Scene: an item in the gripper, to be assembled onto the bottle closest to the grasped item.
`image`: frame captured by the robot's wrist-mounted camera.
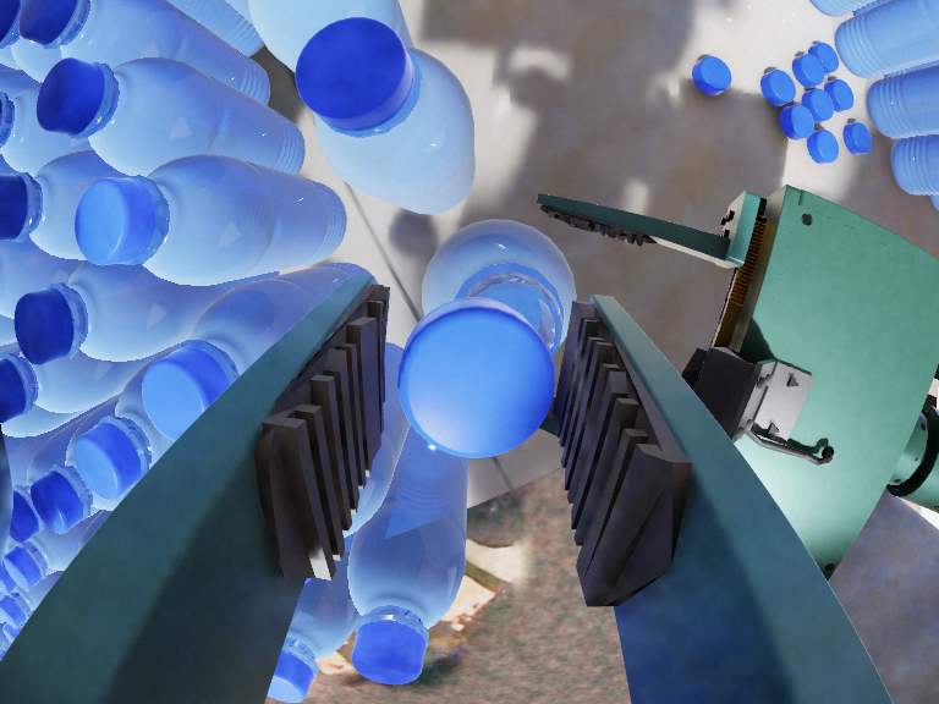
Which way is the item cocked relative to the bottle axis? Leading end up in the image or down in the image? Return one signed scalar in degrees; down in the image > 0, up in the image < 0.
3
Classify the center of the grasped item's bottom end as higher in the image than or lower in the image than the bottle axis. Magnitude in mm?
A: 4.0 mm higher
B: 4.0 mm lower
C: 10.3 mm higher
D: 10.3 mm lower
B
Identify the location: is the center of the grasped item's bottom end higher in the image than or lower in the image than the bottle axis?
Lower
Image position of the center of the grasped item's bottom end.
(473, 368)
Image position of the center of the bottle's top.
(512, 332)
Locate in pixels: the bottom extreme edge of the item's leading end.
(473, 435)
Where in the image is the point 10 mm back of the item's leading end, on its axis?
(476, 382)
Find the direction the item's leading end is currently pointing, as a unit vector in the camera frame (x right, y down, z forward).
[-0.05, -0.21, 0.98]
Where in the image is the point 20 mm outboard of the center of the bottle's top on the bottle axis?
(520, 354)
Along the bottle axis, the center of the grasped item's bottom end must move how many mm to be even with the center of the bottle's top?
Hard to tell from nearly end-on: probably 12 to 24 mm. A look from the side would help.
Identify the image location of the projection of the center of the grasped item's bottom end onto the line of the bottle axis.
(519, 350)
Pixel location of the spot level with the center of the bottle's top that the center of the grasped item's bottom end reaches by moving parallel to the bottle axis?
(474, 348)
